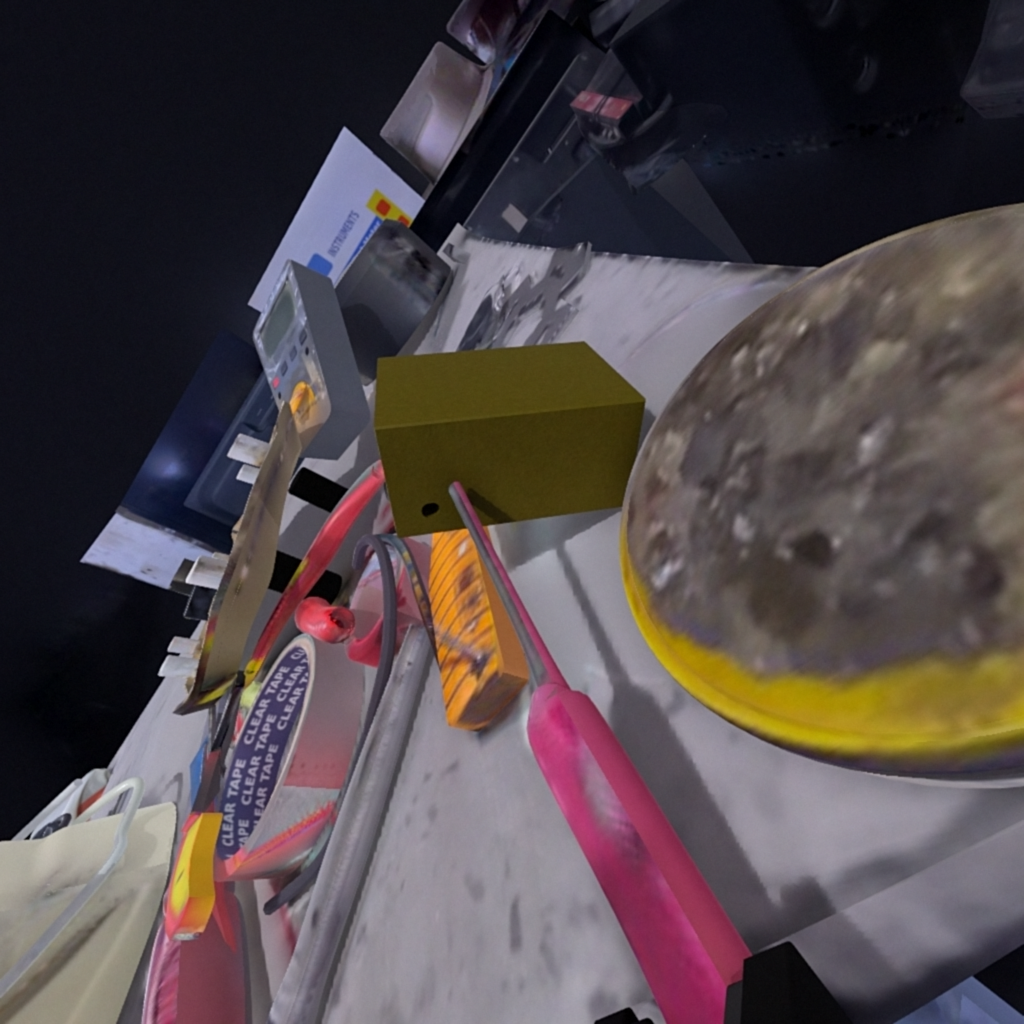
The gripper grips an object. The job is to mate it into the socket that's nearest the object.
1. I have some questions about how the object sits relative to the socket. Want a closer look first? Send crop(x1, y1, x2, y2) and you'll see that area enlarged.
crop(370, 410, 530, 570)
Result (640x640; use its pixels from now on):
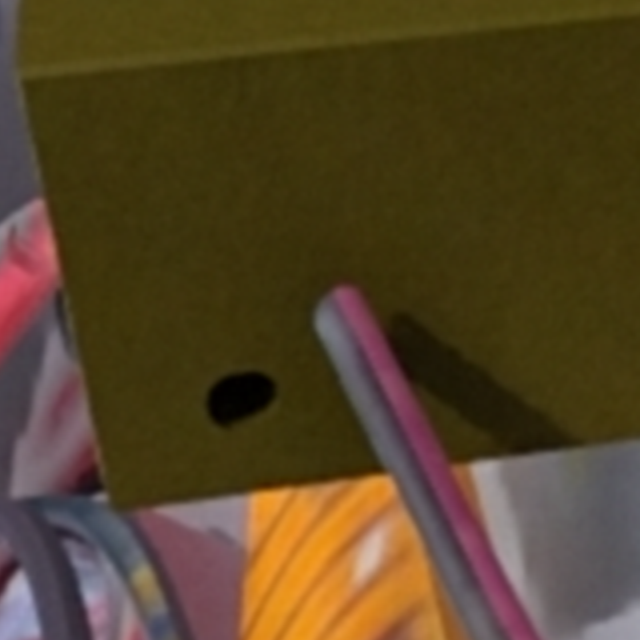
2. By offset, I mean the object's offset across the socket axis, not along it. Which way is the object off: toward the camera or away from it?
Toward the camera, 7.5 mm.
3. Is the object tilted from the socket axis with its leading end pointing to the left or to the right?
Left
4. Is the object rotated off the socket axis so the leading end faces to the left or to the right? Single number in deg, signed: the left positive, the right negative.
14
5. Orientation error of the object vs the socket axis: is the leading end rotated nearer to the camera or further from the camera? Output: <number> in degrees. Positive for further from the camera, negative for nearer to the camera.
-13
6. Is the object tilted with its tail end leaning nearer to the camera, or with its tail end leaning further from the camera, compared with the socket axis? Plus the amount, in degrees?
Further, 13 deg
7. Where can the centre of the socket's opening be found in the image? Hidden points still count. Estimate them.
(243, 401)
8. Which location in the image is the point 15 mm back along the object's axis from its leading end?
(427, 472)
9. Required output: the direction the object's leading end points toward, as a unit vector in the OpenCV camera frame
[-0.43, -0.69, 0.57]
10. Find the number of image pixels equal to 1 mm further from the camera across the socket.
11.9
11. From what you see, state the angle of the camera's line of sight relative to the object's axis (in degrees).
49 deg
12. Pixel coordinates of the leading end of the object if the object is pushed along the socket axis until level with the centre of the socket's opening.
(334, 294)
